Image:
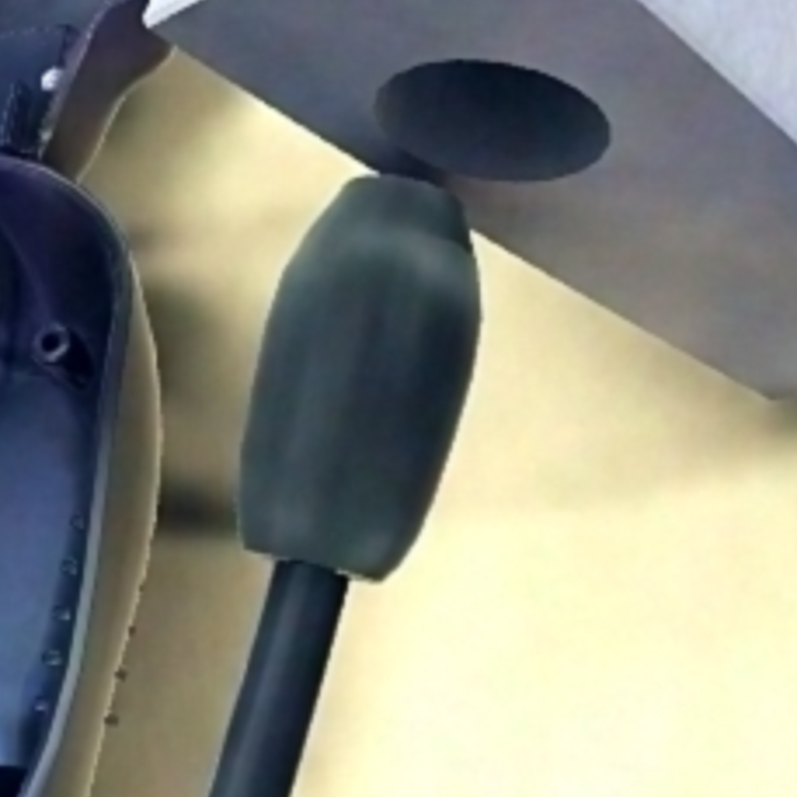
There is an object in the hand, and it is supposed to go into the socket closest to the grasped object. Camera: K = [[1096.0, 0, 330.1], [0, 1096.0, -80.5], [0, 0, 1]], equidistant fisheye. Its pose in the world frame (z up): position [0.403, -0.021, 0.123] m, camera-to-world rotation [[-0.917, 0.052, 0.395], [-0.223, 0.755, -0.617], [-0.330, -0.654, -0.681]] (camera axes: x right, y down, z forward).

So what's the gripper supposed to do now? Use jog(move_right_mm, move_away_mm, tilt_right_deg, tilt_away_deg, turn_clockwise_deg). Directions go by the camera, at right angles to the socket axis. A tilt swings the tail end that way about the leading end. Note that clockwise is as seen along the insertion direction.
jog(4.9, -10.5, 0, -1, 0)

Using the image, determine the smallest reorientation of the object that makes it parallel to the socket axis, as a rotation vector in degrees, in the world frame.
[1, 0, 1]

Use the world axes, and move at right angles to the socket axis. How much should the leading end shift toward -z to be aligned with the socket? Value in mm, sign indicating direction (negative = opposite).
-8.3

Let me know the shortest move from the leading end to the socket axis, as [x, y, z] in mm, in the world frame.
[-8.2, 0.0, 8.3]

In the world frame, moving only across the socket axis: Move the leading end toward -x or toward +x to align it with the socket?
-x

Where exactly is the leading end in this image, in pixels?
(403, 203)

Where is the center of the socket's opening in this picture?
(491, 126)

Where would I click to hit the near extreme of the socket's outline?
(507, 62)

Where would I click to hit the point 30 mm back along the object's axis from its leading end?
(305, 613)

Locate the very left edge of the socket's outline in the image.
(373, 104)

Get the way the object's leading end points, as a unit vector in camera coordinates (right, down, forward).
[0.23, -0.77, 0.60]

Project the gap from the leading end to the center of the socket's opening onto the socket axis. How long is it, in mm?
1.7 mm

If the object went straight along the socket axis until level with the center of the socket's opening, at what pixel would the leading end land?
(407, 182)

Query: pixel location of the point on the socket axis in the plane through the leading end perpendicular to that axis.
(487, 149)
